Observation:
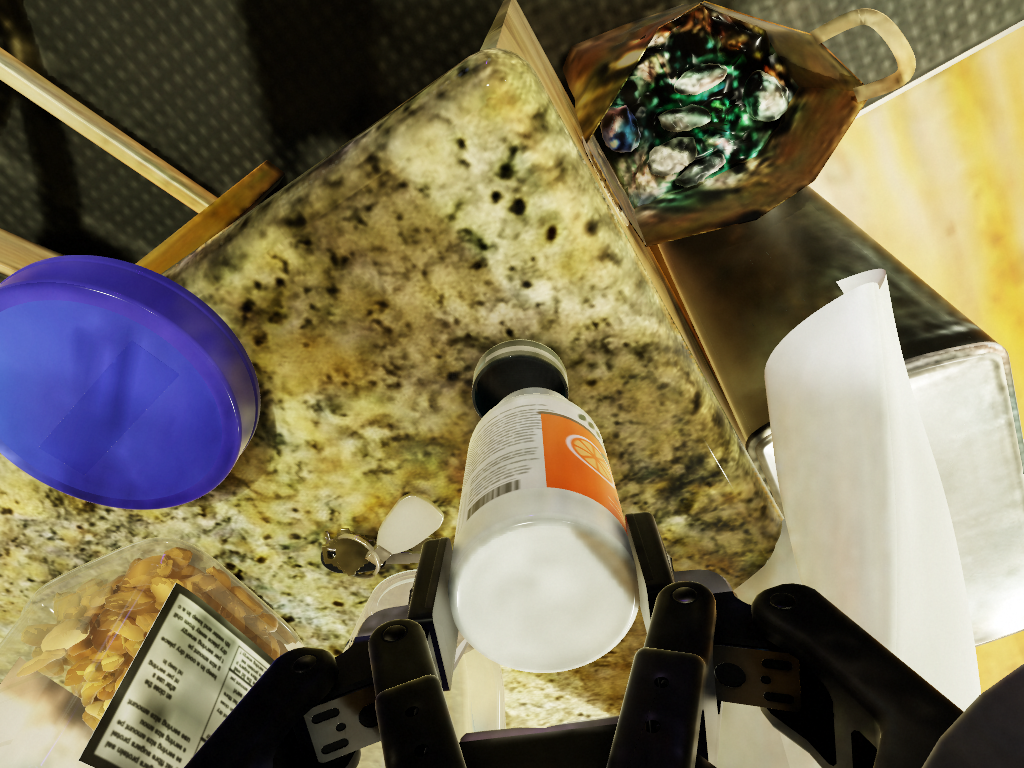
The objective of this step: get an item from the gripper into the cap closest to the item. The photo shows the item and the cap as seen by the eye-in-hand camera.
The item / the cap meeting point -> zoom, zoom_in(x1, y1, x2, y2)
zoom_in(260, 258, 770, 768)
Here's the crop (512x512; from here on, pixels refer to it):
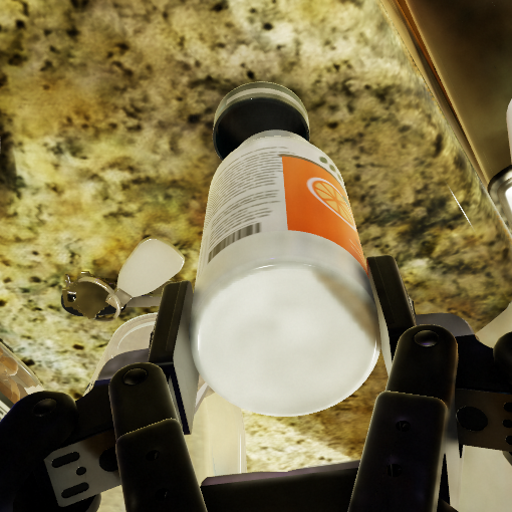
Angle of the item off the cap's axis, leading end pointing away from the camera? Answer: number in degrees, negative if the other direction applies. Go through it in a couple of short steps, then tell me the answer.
If it were straight, the item would be seen about 37° from end-on
It's seen about 25° from end-on
Its rear end leans 37 - 25 = 12° towards the camera, so its leading end points away from the camera
So: +12
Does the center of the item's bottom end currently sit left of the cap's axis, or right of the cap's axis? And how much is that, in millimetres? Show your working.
Leading end at (275, 172), cap at (261, 139)
Gap along the axis ≈ 12.0 mm
Pushed straight in, it lands at (275, 155)
Its miss has a component of 14.0 px right
Scale that way ≈ 2.43 px/mm
Offset = 14.0 / 2.43 = 5.8 mm
So: 5.8 mm right
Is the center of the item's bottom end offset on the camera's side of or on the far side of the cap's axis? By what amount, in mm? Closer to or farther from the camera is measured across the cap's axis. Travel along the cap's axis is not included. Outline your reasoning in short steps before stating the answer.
Leading end at (275, 172), cap at (261, 139)
Gap along the axis ≈ 12.0 mm
Pushed straight in, it lands at (275, 155)
Its miss has a component of 15.8 px away from the camera
Scale that way ≈ 2.0 px/mm
Offset = 15.8 / 2.0 = 7.9 mm
So: 7.9 mm to the far side
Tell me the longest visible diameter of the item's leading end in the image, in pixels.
92
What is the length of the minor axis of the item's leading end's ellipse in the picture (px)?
83
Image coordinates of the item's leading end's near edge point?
(275, 129)
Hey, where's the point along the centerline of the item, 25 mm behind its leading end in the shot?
(277, 201)
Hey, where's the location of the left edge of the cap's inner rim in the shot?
(215, 139)
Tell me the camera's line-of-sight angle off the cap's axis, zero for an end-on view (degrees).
34
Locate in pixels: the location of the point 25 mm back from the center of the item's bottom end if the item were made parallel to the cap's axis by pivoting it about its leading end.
(276, 213)
